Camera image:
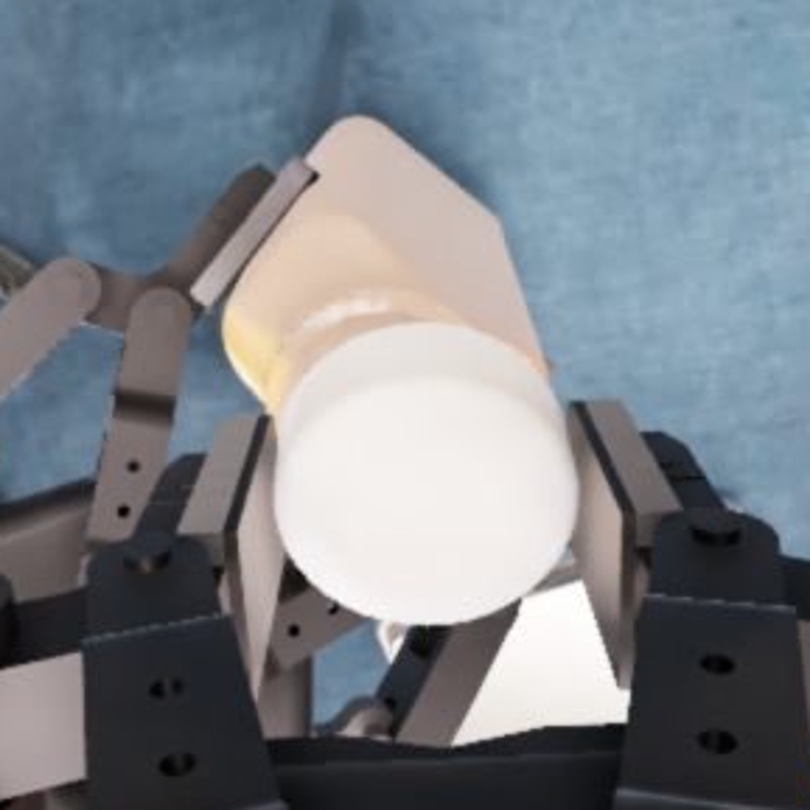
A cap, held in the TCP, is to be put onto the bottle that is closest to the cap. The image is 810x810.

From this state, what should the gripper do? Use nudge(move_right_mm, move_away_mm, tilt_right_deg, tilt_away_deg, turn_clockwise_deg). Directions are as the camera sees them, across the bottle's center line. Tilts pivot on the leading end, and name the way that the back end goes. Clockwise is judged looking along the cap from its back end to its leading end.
nudge(-6.1, 8.0, -1, -10, 0)
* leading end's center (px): (423, 447)
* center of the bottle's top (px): (383, 430)
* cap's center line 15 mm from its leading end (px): (426, 512)
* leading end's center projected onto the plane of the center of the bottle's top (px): (420, 385)
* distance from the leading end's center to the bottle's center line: 10 mm
